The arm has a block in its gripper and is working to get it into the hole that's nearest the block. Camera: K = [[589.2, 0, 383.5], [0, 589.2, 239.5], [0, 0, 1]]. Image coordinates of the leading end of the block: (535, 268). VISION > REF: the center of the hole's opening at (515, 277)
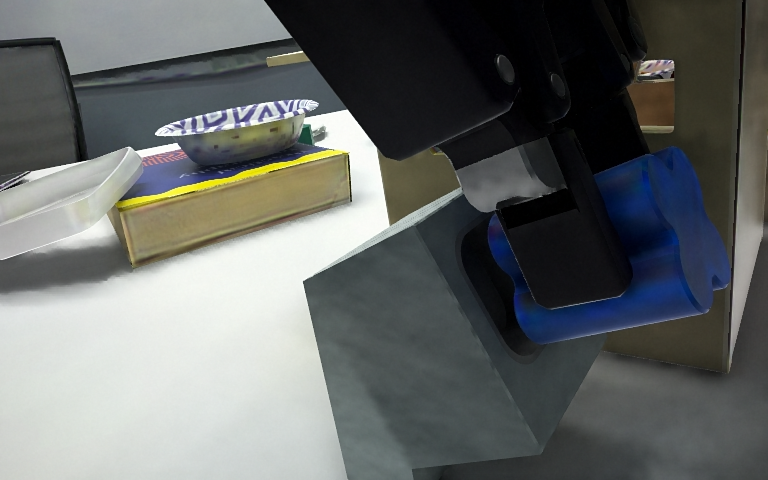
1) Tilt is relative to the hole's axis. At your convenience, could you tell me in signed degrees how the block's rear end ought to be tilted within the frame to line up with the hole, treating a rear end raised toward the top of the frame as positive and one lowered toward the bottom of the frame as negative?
+4°
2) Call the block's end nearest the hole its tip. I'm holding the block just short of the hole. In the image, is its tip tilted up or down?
Up
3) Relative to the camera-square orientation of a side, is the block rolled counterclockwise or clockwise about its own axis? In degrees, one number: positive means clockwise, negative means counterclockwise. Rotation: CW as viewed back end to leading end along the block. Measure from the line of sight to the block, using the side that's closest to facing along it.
-7
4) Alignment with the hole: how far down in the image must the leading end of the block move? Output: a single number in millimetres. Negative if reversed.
+0.3
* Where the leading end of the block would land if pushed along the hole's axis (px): (515, 276)
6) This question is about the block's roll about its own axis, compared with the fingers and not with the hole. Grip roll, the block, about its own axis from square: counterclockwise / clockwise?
Clockwise
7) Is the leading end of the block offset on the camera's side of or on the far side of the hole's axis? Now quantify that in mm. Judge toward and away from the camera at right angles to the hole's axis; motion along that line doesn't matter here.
0.0 mm
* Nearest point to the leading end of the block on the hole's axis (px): (536, 269)
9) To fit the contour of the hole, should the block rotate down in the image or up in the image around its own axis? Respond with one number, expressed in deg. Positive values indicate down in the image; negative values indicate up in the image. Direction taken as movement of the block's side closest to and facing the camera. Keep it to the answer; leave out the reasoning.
+10
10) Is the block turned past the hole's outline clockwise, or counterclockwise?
clockwise
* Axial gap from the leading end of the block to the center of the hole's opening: 6.7 mm
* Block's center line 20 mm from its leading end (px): (607, 248)
